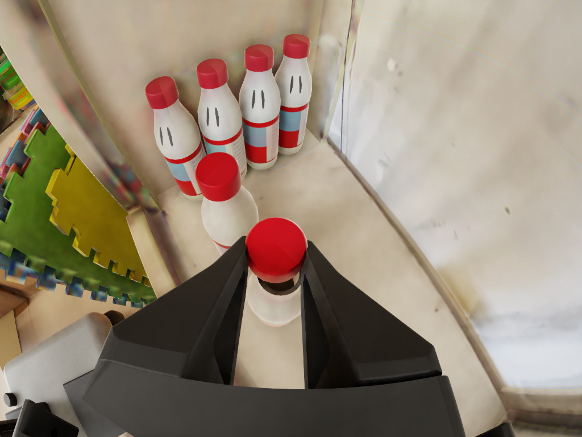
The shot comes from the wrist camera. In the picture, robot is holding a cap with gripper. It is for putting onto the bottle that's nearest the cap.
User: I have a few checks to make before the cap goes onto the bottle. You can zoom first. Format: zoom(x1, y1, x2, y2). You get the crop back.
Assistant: zoom(220, 180, 340, 300)
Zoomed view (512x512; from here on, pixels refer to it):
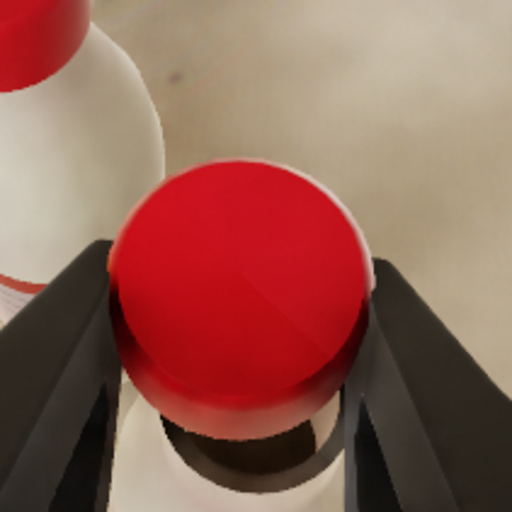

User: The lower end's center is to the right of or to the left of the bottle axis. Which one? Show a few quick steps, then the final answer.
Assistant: Lower end at [237, 318], bottle at [258, 394]
Gap along the axis ≈ 6.4 mm
Pushed straight on, it lands at [236, 336]
Its miss has a component of 22.9 px to the left
Scale that way ≈ 9.46 px/mm
Offset = 22.9 / 9.46 = 2.4 mm
Final answer: left

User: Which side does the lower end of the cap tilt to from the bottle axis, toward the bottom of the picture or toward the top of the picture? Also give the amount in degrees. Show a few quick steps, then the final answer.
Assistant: Lower end at [237, 318]
10 mm back along its center line: [239, 289]
If it were straight, that would be at [239, 287]
The difference has a component of 2.0 px toward the bottom of the picture
At about 10.16 px/mm, that's 2.0 / 10.16 = 0.2 mm
Its tail end leans asin(0.2 / 10) = 1° that way, so its lower end points toward the top of the picture
Final answer: up, 1°

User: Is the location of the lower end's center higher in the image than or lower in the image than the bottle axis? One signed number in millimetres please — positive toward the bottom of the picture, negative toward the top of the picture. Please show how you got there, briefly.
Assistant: Lower end at [237, 318], bottle at [258, 394]
Gap along the axis ≈ 6.4 mm
Pushed straight on, it lands at [236, 336]
Its miss has a component of 57.9 px toward the top of the picture
Scale that way ≈ 9.11 px/mm
Offset = 57.9 / 9.11 = 6.4 mm
Final answer: -6.4
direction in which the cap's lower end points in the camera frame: [-0.08, 0.40, 0.91]
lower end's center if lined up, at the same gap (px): [260, 380]
